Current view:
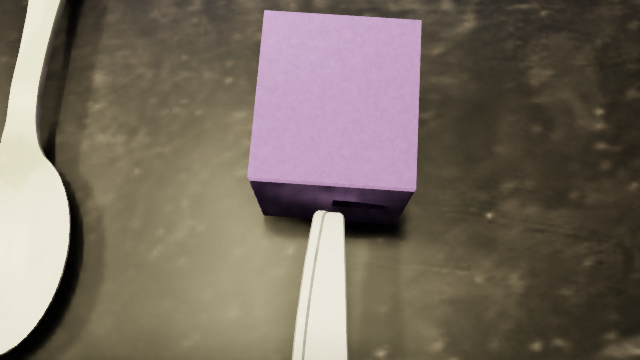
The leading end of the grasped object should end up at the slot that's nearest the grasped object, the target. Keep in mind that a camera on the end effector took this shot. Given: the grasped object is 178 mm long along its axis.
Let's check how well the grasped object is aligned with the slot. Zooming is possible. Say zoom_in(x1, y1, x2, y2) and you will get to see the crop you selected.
zoom_in(230, 150, 440, 360)
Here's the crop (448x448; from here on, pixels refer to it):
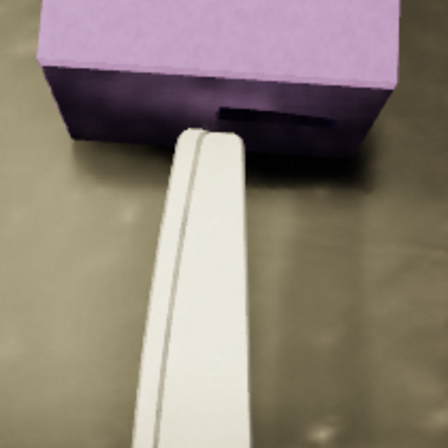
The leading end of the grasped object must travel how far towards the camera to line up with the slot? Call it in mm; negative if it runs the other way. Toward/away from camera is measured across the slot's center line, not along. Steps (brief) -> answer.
Leading end at [211, 133], slot at [276, 117]
Gap along the axis ≈ 2.6 mm
Pushed straight in, it lands at [212, 110]
Its miss has a component of 3.4 px closer to the camera
Scale that way ≈ 2.05 px/mm
Offset = 3.4 / 2.05 = 1.7 mm
Answer: -1.7
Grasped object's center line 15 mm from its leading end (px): [201, 273]
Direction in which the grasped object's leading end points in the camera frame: [0.07, -0.96, 0.26]
